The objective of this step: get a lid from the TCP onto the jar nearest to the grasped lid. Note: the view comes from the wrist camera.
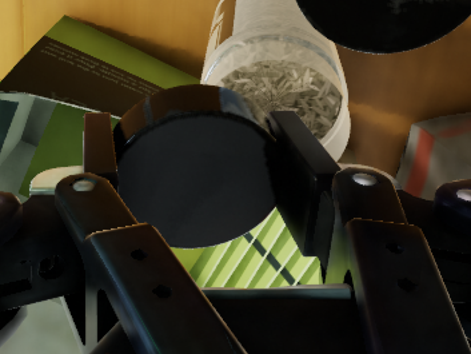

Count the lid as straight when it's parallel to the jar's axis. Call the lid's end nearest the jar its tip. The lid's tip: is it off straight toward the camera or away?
Toward, by 8°.
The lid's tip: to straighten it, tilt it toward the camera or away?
Away, by 8°.
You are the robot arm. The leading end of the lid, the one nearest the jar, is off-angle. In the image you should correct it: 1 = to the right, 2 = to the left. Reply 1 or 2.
1
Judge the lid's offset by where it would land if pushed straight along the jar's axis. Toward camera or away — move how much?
5.4 mm toward the camera.
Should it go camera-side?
Yes.
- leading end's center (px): (190, 155)
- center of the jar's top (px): (271, 104)
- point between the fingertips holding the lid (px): (186, 143)
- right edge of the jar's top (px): (348, 109)
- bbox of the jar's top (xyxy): [199, 36, 348, 166]
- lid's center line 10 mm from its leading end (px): (195, 179)
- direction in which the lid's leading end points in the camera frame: [-0.02, -0.54, 0.84]
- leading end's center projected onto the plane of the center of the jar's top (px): (197, 114)
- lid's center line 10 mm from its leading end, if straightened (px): (186, 175)
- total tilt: 15 degrees
